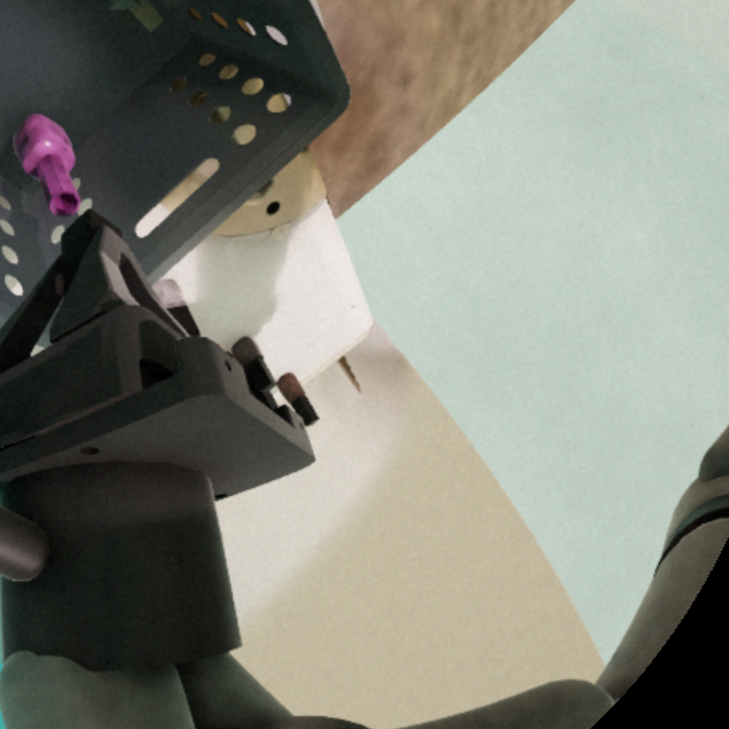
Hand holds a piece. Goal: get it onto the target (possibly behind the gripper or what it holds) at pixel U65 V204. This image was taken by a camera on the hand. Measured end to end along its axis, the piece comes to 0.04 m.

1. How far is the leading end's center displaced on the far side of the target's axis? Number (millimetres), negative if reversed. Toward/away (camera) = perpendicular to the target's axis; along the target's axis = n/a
6
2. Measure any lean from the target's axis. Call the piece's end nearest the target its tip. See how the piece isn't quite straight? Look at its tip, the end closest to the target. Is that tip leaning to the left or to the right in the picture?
Right
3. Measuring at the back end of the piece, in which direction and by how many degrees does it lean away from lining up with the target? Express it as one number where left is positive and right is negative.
+13°
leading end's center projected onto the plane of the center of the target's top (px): x=80, y=208
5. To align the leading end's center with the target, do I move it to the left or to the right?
left
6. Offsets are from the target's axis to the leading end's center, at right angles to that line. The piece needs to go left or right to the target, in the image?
Left
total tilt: 14°
